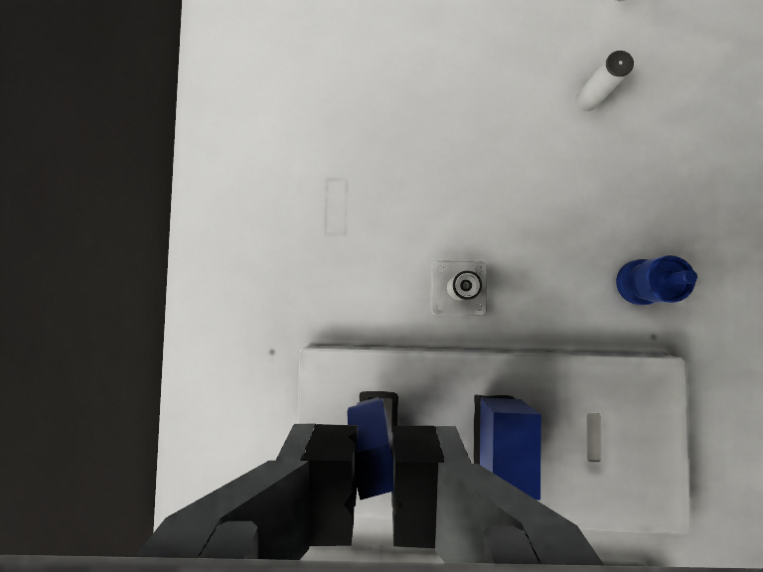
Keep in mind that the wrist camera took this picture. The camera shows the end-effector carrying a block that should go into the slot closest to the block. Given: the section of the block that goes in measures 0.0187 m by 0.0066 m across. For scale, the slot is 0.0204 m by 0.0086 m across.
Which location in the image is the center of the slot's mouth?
[377, 431]
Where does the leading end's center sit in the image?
[376, 431]
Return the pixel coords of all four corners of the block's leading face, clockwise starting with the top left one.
[356, 402], [378, 396], [395, 460], [373, 466]
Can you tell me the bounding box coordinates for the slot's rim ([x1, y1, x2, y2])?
[363, 397, 392, 466]
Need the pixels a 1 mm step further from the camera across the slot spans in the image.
3.3
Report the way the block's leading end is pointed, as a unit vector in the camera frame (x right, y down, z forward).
[0.00, 0.07, 1.00]
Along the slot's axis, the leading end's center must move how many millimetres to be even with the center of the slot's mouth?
6.7 mm
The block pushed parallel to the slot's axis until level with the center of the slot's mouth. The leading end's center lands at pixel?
[377, 424]
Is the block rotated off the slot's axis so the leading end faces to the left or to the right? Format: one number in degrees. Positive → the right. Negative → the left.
-3
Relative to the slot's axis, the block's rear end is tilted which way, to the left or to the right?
Right
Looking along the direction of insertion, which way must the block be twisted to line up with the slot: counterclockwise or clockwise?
clockwise
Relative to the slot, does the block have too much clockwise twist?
No.
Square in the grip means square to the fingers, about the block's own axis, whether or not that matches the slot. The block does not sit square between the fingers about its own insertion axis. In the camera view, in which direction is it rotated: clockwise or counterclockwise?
Counterclockwise
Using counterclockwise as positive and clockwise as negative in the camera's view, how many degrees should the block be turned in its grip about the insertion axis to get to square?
-16°
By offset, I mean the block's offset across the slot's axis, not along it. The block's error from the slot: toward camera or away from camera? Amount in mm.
Toward camera, 2.0 mm.
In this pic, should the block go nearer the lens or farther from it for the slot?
Farther
